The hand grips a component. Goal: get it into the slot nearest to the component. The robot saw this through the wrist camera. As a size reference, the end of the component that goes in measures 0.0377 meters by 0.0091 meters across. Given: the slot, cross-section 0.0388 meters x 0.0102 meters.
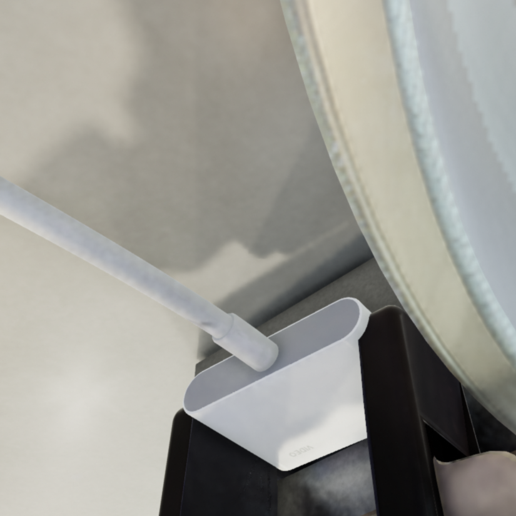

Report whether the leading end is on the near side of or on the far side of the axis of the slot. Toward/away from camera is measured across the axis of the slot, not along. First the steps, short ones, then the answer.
Leading end at (352, 423), slot at (338, 427)
Gap along the axis ≈ 4.1 mm
Pushed straight in, it lands at (365, 432)
Its miss has a component of 24.6 px to the near side
Scale that way ≈ 3.77 px/mm
Offset = 24.6 / 3.77 = 6.5 mm
Answer: Near side
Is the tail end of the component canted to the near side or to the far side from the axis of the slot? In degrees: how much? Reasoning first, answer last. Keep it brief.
Leading end at (352, 423)
50 mm back along its center line: (160, 271)
If it were straight, that would be at (152, 279)
The difference has a component of 1.7 px to the near side
At about 2.89 px/mm, that's 1.7 / 2.89 = 0.6 mm
Its tail end leans asin(0.6 / 50) = 1° that way, so its leading end points to the far side
Answer: 1° to the near side
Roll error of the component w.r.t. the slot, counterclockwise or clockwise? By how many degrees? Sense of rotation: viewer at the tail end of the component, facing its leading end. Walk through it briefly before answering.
Across its leading end, its midline runs from (274, 456) to (441, 385)
Matched to the slot, that would run from (274, 459) to (440, 382)
So it's rolled about 2° clockwise
Answer: 2° clockwise
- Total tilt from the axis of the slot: 2°
